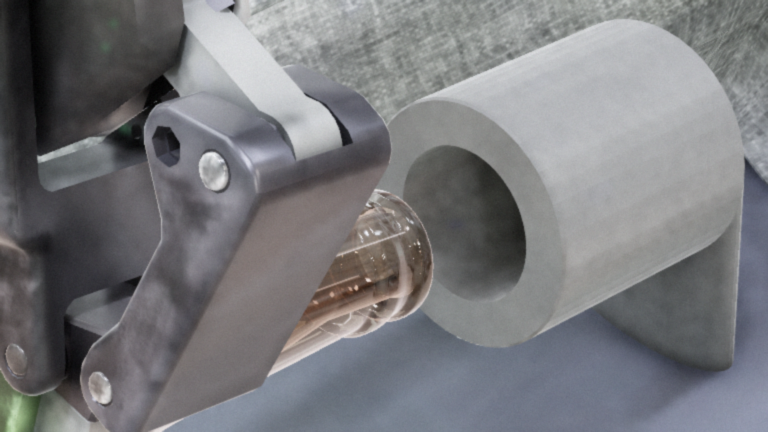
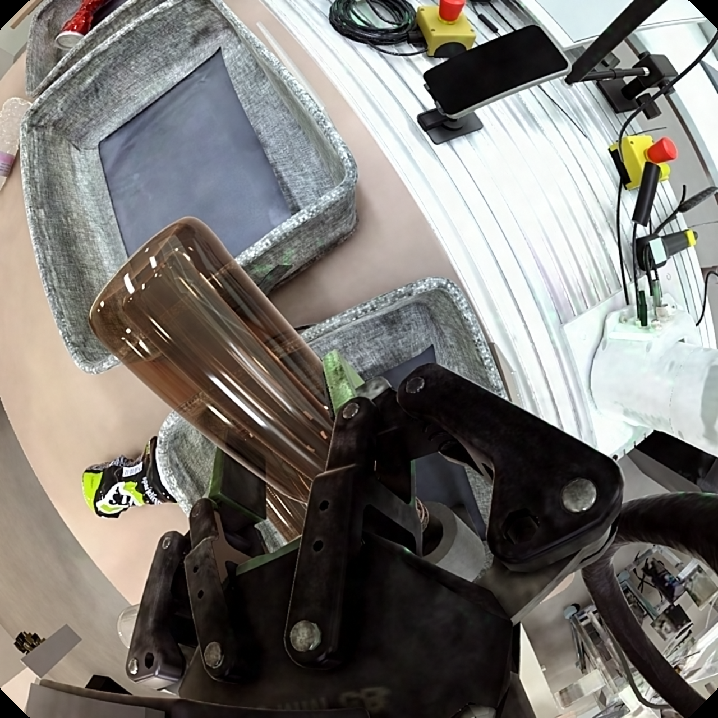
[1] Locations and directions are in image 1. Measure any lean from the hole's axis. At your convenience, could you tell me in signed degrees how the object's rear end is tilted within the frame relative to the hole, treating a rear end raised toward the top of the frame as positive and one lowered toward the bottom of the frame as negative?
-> +4.7°
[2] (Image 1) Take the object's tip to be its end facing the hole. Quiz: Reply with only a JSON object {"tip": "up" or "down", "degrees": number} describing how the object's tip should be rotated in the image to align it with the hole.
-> {"tip": "up", "degrees": 4.7}
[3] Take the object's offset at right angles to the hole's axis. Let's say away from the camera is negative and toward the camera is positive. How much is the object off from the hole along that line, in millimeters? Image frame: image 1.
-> -3 mm
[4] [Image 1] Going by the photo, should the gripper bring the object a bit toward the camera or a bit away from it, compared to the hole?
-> A bit toward the camera, 3 mm.
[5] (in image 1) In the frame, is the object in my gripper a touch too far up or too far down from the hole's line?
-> up
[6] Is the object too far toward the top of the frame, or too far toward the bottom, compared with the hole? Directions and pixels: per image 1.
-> Too far toward the top
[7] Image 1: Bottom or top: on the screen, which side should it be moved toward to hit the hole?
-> bottom
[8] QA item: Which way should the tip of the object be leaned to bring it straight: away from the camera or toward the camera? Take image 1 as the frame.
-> The tip should be leaned 3.3° toward the camera.
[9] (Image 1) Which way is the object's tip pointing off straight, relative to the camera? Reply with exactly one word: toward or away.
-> away
